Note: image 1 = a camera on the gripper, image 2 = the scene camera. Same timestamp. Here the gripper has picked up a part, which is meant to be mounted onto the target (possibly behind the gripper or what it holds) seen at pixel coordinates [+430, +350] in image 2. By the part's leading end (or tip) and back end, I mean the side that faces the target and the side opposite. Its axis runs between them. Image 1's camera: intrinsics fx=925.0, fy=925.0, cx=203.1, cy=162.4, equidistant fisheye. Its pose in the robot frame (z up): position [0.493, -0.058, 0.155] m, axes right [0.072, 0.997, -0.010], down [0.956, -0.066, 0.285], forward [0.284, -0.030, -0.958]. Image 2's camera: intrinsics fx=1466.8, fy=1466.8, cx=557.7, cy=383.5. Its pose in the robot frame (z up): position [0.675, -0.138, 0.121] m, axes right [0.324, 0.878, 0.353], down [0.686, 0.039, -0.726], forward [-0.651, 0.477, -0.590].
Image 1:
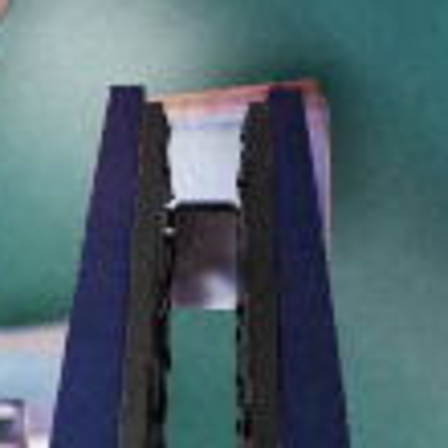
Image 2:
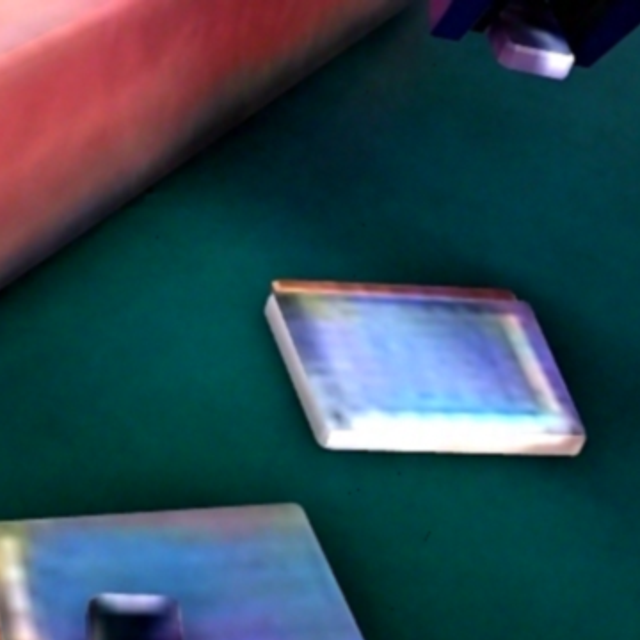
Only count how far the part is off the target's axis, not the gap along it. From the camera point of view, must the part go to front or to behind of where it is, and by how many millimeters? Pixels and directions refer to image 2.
To front, 3.3 mm
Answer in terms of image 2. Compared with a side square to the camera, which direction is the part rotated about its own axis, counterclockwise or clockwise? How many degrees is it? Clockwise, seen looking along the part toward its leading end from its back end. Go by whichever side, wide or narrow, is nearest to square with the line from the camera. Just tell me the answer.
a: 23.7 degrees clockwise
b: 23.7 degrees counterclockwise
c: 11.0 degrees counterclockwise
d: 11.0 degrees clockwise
b
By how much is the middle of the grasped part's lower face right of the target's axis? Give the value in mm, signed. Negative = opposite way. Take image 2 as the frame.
-3.7
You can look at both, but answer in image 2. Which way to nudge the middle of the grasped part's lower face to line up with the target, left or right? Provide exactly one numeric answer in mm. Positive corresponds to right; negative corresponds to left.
3.7
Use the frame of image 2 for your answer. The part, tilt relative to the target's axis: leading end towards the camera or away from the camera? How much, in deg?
Away, 0.4 degrees
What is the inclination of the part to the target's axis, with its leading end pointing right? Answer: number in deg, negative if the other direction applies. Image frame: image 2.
-0.2
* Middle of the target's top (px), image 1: (218, 180)
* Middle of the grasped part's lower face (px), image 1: (205, 251)
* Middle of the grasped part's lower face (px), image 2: (521, 41)
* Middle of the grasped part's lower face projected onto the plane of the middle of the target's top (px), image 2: (409, 326)
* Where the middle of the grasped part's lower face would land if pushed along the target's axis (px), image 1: (207, 155)
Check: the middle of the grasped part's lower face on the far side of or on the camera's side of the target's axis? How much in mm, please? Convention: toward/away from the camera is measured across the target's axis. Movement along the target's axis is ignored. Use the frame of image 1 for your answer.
Camera's side, 4.6 mm
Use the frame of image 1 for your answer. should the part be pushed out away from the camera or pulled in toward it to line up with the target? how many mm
pushed out away from the camera, 4.6 mm
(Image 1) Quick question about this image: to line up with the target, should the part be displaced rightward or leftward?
It should be displaced rightward.
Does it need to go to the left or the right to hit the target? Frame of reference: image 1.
right
